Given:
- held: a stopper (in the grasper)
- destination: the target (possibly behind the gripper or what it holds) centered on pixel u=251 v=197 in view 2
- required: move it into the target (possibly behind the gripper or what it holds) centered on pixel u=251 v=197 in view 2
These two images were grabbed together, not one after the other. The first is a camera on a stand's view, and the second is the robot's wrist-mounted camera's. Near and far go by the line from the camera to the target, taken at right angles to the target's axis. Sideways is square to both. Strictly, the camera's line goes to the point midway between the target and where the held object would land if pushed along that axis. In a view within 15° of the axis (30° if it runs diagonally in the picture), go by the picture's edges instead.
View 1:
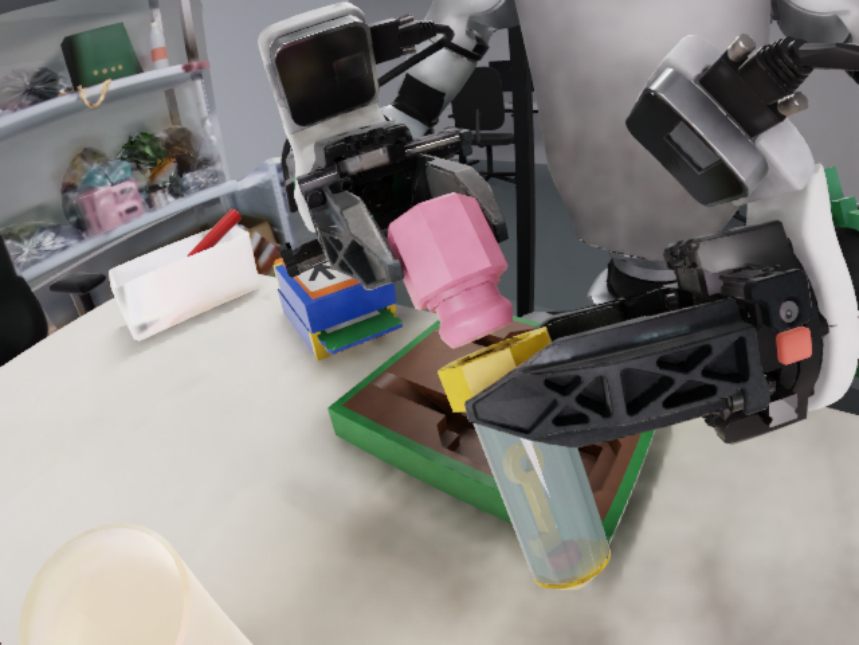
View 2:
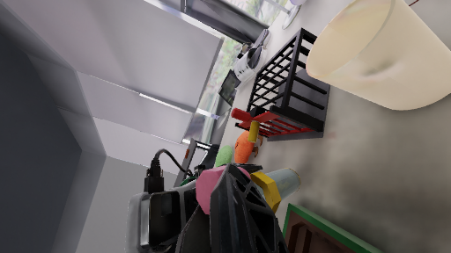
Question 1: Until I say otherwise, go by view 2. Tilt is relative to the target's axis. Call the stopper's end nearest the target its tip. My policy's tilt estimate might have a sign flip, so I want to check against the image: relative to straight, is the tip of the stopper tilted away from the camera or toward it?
The tip is tilted away from the camera.
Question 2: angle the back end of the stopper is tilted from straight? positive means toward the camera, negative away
+3°
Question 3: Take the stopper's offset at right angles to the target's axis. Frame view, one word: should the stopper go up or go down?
down
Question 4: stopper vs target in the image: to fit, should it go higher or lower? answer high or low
low
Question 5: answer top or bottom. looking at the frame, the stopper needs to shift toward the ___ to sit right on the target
bottom
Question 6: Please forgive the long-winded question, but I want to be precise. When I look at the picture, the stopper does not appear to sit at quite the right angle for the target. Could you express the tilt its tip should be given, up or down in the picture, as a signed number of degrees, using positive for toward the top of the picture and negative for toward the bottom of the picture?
-4°
